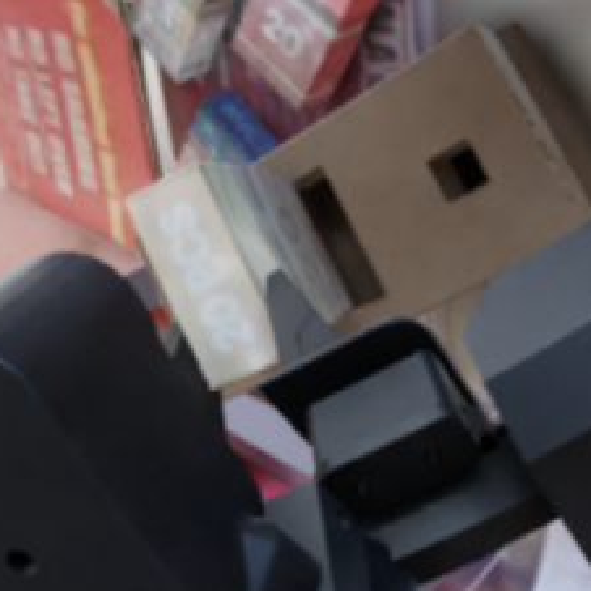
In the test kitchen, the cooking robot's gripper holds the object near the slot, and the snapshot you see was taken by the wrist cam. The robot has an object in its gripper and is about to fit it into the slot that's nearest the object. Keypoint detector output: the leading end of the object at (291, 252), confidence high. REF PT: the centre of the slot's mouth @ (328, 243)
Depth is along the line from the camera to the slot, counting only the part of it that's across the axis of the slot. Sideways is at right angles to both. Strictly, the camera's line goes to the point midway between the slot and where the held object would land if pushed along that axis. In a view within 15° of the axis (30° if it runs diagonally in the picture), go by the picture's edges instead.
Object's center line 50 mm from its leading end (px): (247, 265)
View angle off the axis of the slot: 27 deg
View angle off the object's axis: 15 deg
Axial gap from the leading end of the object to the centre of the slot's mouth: 24.9 mm
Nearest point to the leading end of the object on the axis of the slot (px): (297, 252)

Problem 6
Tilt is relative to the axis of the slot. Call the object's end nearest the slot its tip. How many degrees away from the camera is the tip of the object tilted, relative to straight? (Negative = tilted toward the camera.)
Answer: 14°

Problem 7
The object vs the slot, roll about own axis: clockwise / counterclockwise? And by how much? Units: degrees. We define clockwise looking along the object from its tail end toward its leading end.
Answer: Clockwise, 1 deg
